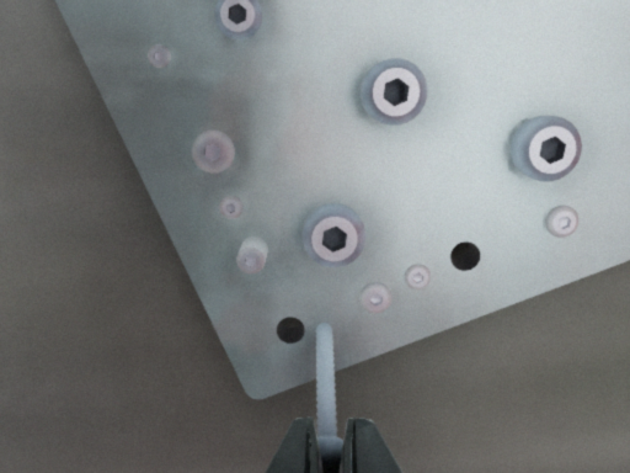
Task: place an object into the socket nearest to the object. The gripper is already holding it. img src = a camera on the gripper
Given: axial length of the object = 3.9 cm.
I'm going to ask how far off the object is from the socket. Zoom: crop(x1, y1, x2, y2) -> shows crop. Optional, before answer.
crop(260, 250, 410, 400)
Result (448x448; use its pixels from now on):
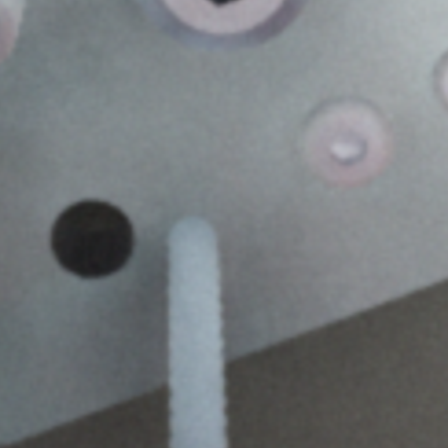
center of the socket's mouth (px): (92, 239)
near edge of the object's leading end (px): (192, 213)
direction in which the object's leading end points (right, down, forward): [0.00, -0.44, 0.90]
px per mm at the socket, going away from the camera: 13.2
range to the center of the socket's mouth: 13.3 cm
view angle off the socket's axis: 21.8°
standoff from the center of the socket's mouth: 1.2 mm
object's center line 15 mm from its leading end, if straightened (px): (199, 323)
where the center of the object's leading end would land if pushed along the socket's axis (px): (192, 227)

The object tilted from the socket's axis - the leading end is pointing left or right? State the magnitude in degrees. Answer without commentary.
0.6° right

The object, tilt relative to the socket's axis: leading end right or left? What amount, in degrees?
0.6° right

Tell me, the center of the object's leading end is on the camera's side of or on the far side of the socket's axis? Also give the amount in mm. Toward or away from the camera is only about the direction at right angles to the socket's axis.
0.9 mm to the camera's side

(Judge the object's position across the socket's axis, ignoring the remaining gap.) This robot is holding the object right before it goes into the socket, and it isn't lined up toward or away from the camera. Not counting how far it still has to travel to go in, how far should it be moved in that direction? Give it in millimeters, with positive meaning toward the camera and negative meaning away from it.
-0.9 mm

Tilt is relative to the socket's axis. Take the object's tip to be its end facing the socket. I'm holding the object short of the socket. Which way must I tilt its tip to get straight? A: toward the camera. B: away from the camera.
B
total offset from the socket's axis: 7.1 mm
